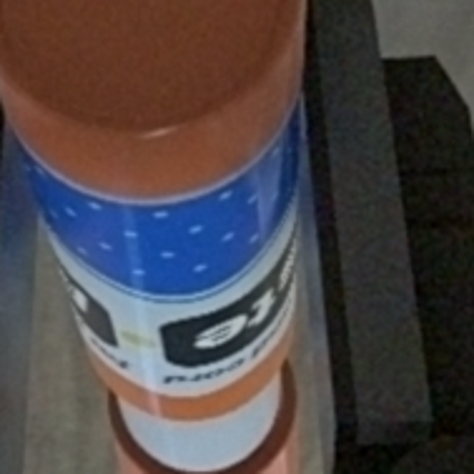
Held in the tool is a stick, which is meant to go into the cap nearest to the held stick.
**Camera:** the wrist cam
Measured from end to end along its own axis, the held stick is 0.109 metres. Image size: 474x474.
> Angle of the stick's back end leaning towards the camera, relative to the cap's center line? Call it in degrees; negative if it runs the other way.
10
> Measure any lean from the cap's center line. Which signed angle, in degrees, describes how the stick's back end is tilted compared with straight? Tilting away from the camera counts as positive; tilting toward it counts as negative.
-10°
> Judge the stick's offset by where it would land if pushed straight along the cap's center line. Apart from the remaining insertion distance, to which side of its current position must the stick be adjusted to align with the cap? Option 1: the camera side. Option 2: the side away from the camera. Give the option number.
2
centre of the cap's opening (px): (202, 394)
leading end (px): (198, 385)
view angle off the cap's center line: 24°
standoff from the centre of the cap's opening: 7 mm
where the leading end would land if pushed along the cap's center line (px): (201, 408)
